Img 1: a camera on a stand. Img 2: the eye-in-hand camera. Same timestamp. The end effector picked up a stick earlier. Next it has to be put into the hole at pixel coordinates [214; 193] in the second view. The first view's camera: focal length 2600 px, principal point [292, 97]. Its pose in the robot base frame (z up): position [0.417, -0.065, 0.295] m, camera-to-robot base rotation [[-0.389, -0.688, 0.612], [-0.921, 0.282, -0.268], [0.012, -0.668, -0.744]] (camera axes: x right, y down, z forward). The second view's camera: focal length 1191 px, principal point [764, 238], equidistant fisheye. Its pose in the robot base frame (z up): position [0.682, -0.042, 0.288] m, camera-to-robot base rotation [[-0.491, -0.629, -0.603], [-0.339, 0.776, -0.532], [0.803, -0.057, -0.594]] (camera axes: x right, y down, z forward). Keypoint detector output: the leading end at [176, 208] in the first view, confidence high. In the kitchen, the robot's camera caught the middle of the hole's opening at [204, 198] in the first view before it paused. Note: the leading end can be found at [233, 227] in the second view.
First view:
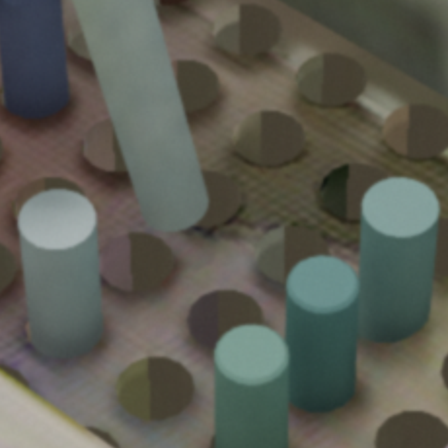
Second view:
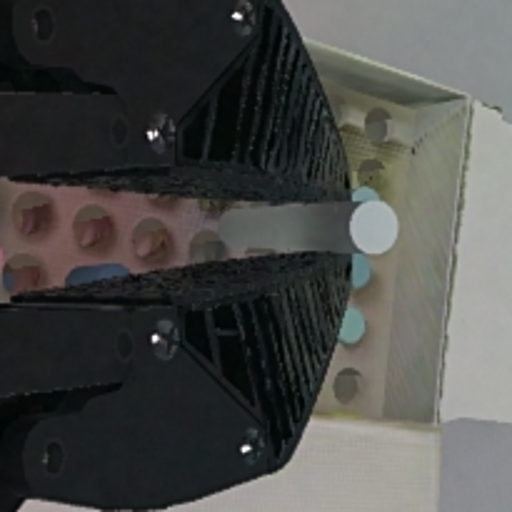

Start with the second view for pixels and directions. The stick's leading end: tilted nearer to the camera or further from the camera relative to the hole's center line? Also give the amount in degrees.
10 deg further

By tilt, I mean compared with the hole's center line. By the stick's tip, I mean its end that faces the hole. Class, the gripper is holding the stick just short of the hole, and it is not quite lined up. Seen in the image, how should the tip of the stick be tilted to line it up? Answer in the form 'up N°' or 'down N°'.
down 2°
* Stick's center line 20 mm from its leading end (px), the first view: [140, 91]
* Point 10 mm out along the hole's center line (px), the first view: [203, 143]
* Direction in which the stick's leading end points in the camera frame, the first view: [0.16, 0.68, 0.72]
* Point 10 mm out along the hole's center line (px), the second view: [236, 188]
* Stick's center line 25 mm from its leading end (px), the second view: [274, 227]
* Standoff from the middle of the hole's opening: 0.70 cm
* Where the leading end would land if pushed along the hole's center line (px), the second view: [219, 229]
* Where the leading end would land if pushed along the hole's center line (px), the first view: [177, 246]

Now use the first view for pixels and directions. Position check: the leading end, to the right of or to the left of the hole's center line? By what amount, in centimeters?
0.33 cm left
